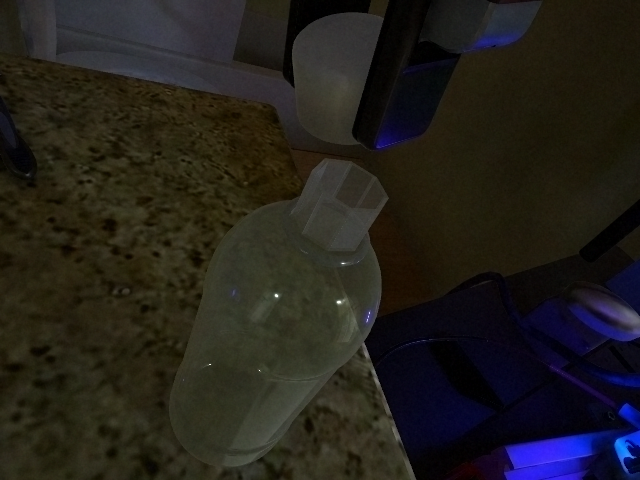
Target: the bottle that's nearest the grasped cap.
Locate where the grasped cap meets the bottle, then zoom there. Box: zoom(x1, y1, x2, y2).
zoom(140, 0, 450, 310)
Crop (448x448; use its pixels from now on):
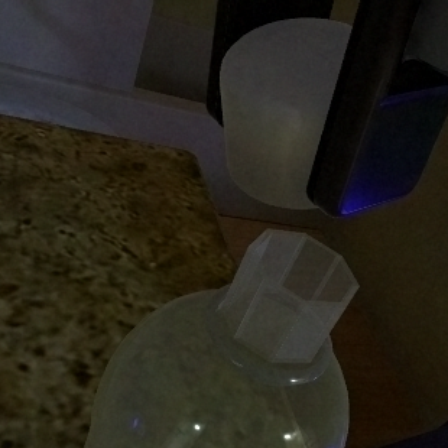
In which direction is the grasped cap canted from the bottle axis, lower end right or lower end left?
right
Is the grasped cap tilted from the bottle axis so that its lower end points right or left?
right
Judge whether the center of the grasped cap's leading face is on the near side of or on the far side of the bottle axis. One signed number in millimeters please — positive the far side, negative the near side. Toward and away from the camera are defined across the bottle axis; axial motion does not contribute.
10.3
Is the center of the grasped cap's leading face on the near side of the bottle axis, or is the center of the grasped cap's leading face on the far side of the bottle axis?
far side
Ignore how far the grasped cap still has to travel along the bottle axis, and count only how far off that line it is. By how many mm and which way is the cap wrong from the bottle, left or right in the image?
9.9 mm left
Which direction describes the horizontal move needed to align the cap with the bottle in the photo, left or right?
Right
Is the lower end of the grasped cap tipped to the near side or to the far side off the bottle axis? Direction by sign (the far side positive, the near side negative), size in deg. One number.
18
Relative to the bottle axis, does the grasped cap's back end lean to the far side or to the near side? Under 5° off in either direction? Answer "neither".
near side
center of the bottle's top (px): (305, 266)
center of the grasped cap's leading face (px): (302, 157)
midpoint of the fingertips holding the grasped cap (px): (305, 154)
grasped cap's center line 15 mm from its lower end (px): (303, 82)
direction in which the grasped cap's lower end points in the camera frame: [0.05, 0.56, 0.83]
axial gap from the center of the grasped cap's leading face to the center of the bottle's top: 14.1 mm
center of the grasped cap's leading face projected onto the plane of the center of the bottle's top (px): (273, 218)
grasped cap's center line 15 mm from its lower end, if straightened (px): (339, 80)
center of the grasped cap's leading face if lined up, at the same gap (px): (339, 205)
